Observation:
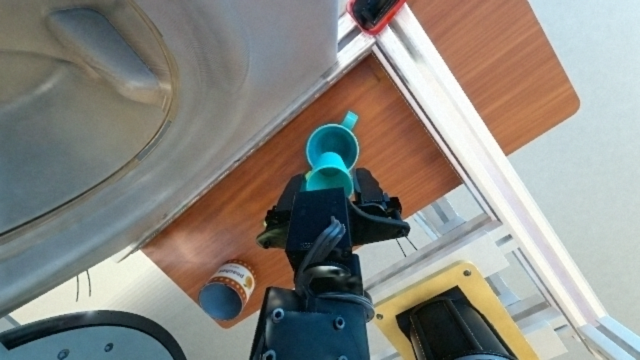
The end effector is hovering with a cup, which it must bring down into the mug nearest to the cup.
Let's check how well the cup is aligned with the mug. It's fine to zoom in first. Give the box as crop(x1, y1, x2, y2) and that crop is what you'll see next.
crop(280, 100, 400, 220)
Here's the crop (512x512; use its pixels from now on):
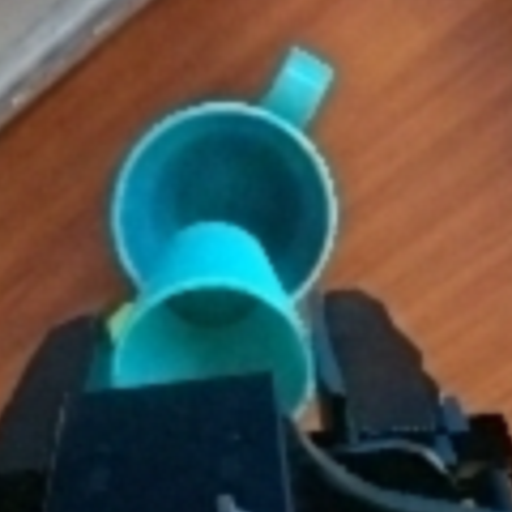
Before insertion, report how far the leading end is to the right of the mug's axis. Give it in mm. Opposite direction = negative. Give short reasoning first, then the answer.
Leading end at (212, 276), mug at (222, 219)
Gap along the axis ≈ 5.7 mm
Pushed straight in, it lands at (212, 272)
Its miss has a component of 8.8 px to the left
Scale that way ≈ 3.81 px/mm
Offset = 8.8 / 3.81 = 2.3 mm
Answer: -2.3
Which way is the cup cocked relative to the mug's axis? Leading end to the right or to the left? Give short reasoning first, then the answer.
Leading end at (212, 276)
50 mm back along its center line: (212, 367)
If it were straight, that would be at (203, 317)
The difference has a component of 9.4 px to the right
At about 4.86 px/mm, that's 9.4 / 4.86 = 1.9 mm
Its tail end leans asin(1.9 / 50) = 2° that way, so its leading end points to the left
Answer: Left
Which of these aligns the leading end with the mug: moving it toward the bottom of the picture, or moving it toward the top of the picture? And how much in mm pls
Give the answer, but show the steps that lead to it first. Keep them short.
Leading end at (212, 276), mug at (222, 219)
Gap along the axis ≈ 5.7 mm
Pushed straight in, it lands at (212, 272)
Its miss has a component of 53.8 px toward the bottom of the picture
Scale that way ≈ 3.79 px/mm
Offset = 53.8 / 3.79 = 14.2 mm
Answer: Up, 14.2 mm
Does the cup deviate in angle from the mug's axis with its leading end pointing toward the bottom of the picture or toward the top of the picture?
Up
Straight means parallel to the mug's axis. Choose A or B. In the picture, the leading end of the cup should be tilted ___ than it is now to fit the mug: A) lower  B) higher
A
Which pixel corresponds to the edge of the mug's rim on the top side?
(223, 110)
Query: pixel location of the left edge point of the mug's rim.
(118, 218)
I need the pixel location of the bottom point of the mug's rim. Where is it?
(220, 321)
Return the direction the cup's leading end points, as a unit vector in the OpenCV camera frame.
[0.04, -0.44, 0.90]
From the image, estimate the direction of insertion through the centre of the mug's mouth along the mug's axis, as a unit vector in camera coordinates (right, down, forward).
[0.08, -0.24, 0.97]
